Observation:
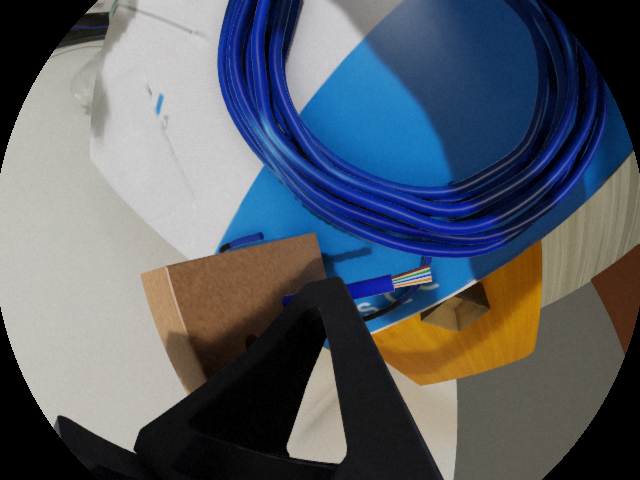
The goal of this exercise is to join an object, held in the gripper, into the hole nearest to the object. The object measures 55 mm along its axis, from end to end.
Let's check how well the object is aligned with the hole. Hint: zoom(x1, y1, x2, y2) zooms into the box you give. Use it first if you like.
zoom(220, 230, 370, 380)
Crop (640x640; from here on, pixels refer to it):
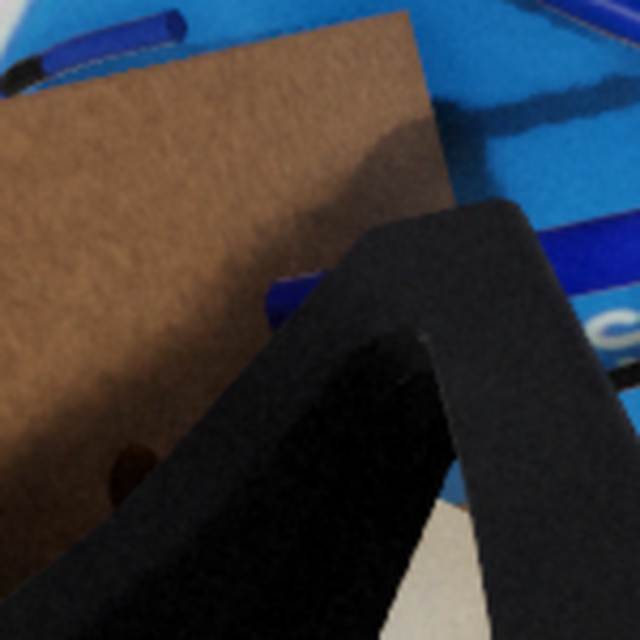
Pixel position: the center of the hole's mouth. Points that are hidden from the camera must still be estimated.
(137, 484)
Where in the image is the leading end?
(284, 311)
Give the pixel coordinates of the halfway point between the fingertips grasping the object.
(462, 250)
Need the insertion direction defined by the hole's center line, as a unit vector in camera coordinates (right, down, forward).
[-0.88, 0.21, 0.42]
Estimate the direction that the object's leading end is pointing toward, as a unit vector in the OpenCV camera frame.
[-0.90, 0.26, 0.36]
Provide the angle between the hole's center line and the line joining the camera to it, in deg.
45.4 degrees
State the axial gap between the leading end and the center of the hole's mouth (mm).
14.2 mm
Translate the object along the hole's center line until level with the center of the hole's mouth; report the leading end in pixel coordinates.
(171, 317)
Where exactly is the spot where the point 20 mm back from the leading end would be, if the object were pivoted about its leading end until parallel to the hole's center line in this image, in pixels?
(479, 293)
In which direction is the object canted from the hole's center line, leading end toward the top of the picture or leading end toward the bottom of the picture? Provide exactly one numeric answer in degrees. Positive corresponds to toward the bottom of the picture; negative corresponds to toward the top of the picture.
+4.1
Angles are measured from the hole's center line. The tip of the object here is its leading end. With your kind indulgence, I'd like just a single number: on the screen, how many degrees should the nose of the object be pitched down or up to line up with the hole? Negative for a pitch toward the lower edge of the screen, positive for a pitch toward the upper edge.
+4.1°
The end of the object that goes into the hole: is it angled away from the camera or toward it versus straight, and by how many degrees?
Toward the camera, 2.3°
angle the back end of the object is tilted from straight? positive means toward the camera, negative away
-2.3°
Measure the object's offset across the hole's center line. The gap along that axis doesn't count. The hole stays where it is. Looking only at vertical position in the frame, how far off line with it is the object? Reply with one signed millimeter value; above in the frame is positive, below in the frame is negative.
+16.9 mm
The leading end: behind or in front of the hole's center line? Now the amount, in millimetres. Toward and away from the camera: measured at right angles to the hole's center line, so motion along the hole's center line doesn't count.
Behind, 5.2 mm
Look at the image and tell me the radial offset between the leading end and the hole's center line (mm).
17.6 mm
